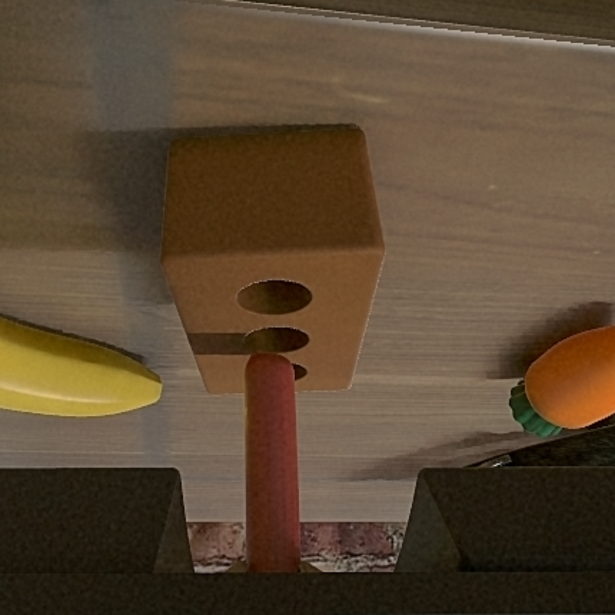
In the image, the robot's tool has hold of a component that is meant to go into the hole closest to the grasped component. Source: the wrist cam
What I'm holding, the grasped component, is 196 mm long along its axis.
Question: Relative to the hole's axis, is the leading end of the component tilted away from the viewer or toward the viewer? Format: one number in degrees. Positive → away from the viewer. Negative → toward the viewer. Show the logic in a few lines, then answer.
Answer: If it were straight, the component would be seen about 68° from end-on
It's seen about 64° from end-on
Its tail end leans 68 - 64 = 4° toward the viewer, so its leading end points away from the viewer
=> 4
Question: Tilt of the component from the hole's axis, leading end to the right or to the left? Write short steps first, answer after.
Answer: Leading end at [268, 356]
50 mm back along its center line: [257, 537]
If it were straight, that would be at [275, 540]
The difference has a component of 17.4 px to the left
At about 3.93 px/mm, that's 17.4 / 3.93 = 4.4 mm
Its tail end leans asin(4.4 / 50) = 5° that way, so its leading end points to the right
=> right
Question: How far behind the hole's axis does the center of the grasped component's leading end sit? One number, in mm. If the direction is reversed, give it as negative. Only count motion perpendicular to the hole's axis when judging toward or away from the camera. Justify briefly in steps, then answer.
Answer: Leading end at [268, 356], hole at [276, 340]
Gap along the axis ≈ 4.3 mm
Pushed straight in, it lands at [268, 343]
Its miss has a component of 2.4 px away from the viewer
Scale that way ≈ 1.33 px/mm
Offset = 2.4 / 1.33 = 1.8 mm
=> 1.8
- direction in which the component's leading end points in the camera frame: [0.08, -0.79, 0.61]
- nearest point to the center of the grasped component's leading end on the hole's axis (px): [276, 354]
